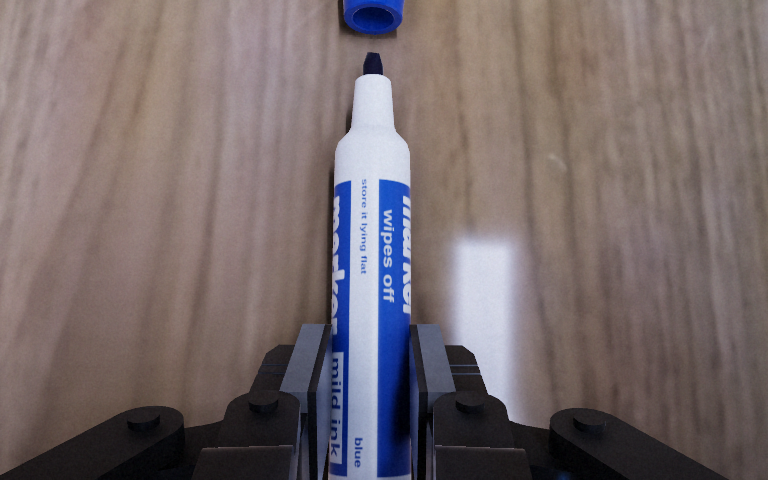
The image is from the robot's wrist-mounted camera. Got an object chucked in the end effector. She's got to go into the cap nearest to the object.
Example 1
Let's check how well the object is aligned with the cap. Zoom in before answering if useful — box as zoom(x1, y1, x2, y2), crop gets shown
zoom(270, 0, 470, 200)
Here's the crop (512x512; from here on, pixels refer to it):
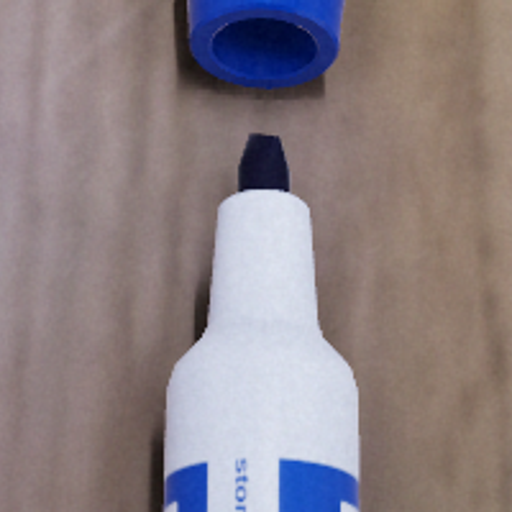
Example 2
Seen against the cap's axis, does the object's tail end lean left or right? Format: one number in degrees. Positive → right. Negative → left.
1.2
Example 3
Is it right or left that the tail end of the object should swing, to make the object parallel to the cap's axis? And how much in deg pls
left, 1.2 degrees
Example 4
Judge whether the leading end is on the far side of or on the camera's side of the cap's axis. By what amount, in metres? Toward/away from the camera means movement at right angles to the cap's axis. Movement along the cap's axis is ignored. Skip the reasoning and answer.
camera's side, 0.0046 m
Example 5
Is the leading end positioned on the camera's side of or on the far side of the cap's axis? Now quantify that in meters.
camera's side, 0.0046 m
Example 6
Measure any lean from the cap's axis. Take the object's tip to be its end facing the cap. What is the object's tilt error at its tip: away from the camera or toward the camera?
The tip is off by 2.7° toward the camera.
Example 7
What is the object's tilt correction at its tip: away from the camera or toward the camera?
The tip needs 2.7° away from the camera.
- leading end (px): (259, 127)
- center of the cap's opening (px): (264, 50)
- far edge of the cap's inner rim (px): (263, 78)
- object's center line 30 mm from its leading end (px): (256, 422)
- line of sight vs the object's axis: 63.1 degrees
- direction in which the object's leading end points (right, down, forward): [0.00, -0.98, 0.20]
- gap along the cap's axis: 0.0114 m
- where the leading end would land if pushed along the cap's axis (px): (262, 24)
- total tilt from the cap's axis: 3.0 degrees
